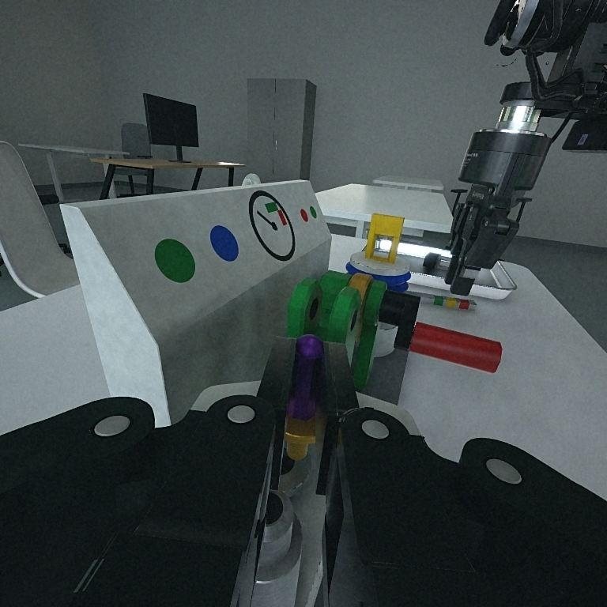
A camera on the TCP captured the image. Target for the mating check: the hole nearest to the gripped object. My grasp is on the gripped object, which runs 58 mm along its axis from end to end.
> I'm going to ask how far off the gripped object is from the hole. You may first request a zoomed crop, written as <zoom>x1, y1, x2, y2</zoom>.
<zoom>230, 390, 340, 500</zoom>
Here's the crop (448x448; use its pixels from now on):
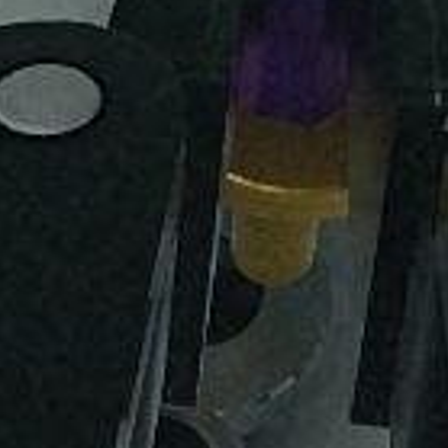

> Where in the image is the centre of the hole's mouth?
[201, 286]

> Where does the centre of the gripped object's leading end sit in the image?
[270, 265]

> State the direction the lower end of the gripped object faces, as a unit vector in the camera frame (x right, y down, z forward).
[-0.08, 0.86, 0.51]

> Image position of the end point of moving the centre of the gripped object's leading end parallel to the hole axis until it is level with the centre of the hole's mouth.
[267, 293]

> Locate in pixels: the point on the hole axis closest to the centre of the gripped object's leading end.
[203, 258]

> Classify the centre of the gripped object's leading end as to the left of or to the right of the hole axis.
Right

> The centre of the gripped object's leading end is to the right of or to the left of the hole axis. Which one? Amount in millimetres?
Right, 6.6 mm

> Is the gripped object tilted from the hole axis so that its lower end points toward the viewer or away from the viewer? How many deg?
Away, 4°

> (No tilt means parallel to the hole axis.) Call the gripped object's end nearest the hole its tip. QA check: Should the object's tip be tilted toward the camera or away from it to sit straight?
The tip should be tilted 4° toward the camera.
